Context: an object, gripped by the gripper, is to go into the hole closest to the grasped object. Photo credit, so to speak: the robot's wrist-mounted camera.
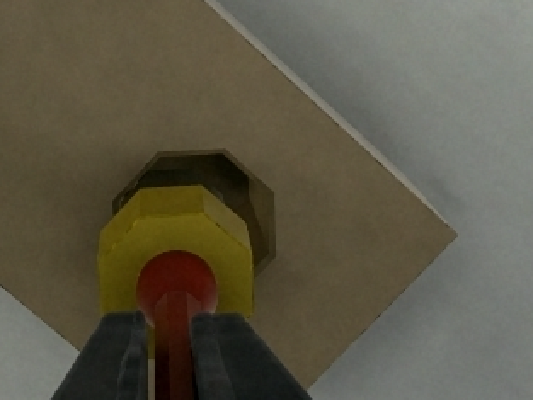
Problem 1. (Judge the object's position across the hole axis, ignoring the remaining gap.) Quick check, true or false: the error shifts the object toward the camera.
True

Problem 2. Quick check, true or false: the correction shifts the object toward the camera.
False

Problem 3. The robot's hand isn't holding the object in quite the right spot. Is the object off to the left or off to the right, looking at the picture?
It's off to the left.

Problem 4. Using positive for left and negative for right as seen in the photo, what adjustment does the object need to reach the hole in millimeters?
-3 mm

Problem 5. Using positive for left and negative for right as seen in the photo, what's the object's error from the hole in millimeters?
+3 mm

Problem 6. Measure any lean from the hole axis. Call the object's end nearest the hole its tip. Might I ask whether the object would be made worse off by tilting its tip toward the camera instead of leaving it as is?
Yes

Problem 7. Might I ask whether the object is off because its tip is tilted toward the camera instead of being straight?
Yes
